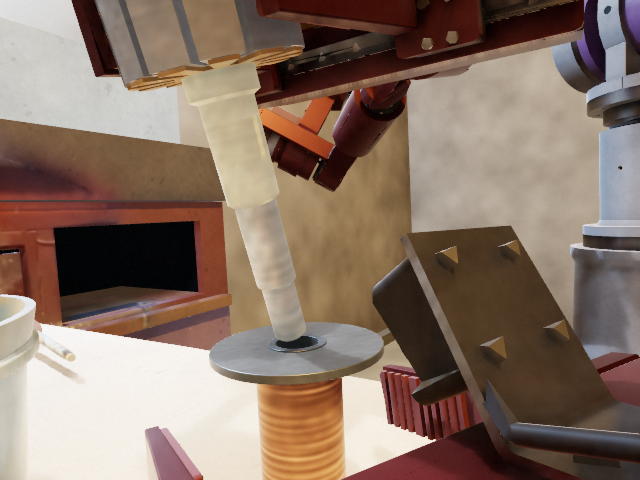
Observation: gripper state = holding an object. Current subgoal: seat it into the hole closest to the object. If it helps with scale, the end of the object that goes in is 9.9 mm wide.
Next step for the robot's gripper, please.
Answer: Tilt the object's top 11 deg right and 15 deg farther from the camera, pivoting on its lower end. Shift the object 2 mm right and 3 mm farther from the camera. Then guide it straight in.
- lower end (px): (291, 334)
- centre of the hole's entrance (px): (297, 341)
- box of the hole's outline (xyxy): [276, 335, 318, 348]
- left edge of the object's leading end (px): (276, 337)
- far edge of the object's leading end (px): (290, 326)
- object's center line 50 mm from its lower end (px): (248, 181)
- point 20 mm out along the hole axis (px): (294, 280)
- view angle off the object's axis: 60 deg
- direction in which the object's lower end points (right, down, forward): [0.22, 0.92, 0.33]
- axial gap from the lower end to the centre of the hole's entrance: 3 mm
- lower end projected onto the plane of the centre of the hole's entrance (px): (292, 344)
